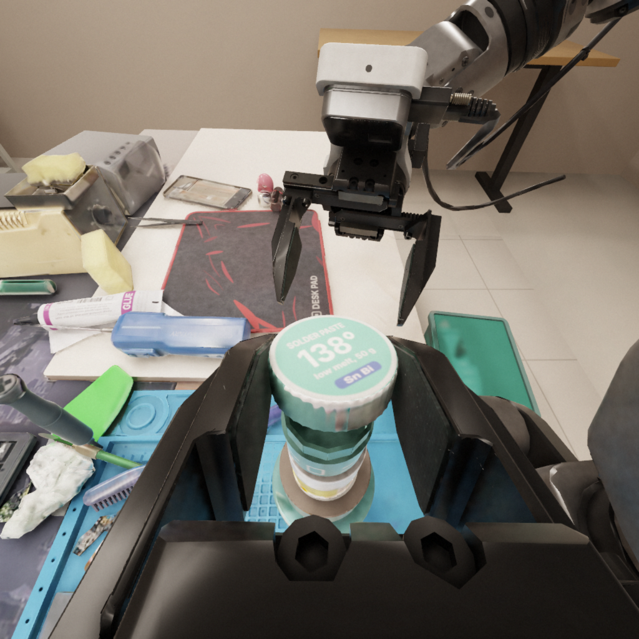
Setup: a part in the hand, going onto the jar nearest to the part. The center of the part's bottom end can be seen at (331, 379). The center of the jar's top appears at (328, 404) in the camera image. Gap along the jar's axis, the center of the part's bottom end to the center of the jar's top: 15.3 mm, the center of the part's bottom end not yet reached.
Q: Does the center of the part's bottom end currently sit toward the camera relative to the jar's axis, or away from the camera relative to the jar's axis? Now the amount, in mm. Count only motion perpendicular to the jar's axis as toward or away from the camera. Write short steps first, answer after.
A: Bottom at (331, 379), jar at (328, 404)
Gap along the axis ≈ 15.3 mm
Pushed straight on, it lands at (328, 400)
Its miss has a component of 4.5 px away from the camera
Scale that way ≈ 2.69 px/mm
Offset = 4.5 / 2.69 = 1.7 mm
Answer: Away, 1.7 mm

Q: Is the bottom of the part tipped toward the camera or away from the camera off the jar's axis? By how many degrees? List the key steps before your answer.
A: If it were straight, the part would be seen about 28° from end-on
It's seen about 43° from end-on
Its top leans 43 - 28 = 15° away from the camera, so its bottom points toward the camera
Answer: Toward, 15 degrees
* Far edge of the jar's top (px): (332, 364)
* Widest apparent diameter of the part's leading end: 122 px
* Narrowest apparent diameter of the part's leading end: 92 px
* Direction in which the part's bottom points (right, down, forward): [-0.03, 0.81, 0.58]
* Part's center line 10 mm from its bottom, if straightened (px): (332, 363)
